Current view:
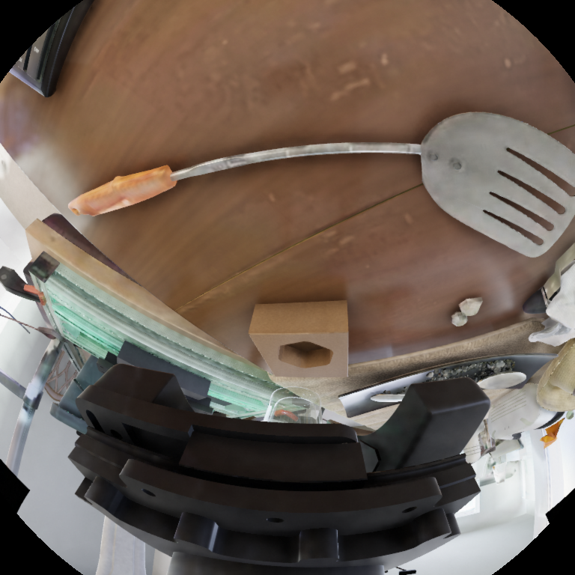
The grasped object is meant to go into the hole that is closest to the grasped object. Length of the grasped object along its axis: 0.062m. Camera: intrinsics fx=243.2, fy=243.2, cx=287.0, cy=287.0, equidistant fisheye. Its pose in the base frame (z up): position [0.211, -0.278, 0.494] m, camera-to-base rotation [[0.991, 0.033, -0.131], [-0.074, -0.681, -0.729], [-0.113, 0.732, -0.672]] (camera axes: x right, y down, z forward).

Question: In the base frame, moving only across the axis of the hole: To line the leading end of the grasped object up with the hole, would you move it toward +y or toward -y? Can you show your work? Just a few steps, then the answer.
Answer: Move to the right ≈ 3.5 mm, along [1.00, -0.06, 0.00]
Move away from the viewer ≈ -4.4 mm, along [-0.06, -1.00, 0.00]
y: 3.5 × -0.06 + -4.4 × -1.0 = 4.2 mm
So: +y
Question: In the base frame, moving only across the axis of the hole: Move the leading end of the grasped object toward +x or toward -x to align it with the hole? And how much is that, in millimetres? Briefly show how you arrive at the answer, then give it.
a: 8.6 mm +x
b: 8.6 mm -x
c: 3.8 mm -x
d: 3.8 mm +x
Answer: Move to the right ≈ 3.5 mm, along [1.00, -0.06, 0.00]
Move away from the viewer ≈ -4.4 mm, along [-0.06, -1.00, 0.00]
x: 3.5 × 1.0 + -4.4 × -0.06 = 3.8 mm
So: d
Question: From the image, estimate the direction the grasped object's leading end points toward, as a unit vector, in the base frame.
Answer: [-0.02, -0.18, -0.98]
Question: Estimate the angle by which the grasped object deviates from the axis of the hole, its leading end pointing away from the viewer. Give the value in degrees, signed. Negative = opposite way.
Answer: 10
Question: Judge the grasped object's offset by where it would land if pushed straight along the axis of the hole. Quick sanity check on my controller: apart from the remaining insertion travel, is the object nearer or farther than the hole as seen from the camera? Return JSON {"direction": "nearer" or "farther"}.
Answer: {"direction": "farther"}
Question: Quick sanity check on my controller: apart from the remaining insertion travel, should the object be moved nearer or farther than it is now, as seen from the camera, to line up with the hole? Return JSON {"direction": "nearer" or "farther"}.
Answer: {"direction": "nearer"}
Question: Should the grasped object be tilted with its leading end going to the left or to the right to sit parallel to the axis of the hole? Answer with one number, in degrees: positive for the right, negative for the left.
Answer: 0
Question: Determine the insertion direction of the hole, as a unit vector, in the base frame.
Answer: [0.00, 0.00, -1.00]
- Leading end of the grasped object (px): (296, 397)
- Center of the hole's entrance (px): (304, 356)
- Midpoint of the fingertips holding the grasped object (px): (289, 424)
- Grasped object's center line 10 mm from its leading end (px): (294, 409)
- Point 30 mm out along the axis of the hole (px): (301, 392)
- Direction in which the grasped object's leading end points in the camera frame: [0.11, -0.60, 0.80]
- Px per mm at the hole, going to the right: 1.3
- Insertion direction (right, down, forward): [0.11, -0.73, 0.67]
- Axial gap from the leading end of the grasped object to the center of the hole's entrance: 32.8 mm
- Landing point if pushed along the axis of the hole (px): (300, 358)
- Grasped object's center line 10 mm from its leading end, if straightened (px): (294, 410)
